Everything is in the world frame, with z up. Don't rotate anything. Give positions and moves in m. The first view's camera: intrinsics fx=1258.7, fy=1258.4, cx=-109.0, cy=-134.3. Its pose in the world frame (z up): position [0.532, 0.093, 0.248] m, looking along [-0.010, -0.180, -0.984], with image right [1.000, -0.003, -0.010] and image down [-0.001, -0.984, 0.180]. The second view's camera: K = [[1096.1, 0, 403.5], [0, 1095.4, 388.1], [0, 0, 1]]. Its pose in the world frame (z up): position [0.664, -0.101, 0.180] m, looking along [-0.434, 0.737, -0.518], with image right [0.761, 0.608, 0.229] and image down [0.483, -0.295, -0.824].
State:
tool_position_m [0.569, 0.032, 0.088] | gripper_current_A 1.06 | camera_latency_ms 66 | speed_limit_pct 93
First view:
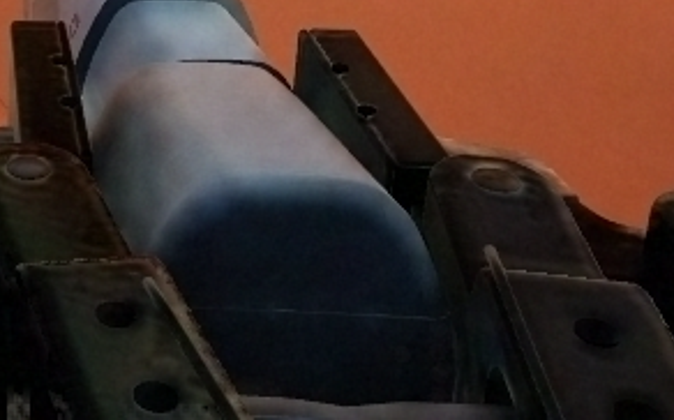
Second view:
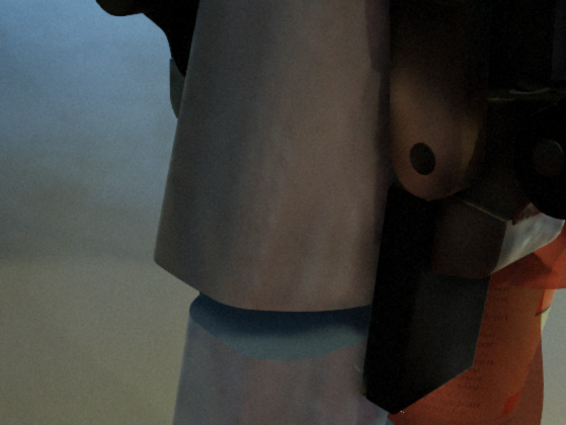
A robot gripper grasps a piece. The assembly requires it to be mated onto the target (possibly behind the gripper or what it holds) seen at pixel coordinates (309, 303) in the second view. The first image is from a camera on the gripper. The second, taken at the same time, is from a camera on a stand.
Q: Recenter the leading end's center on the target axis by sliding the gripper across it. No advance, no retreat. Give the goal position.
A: [0.572, 0.033, 0.088]
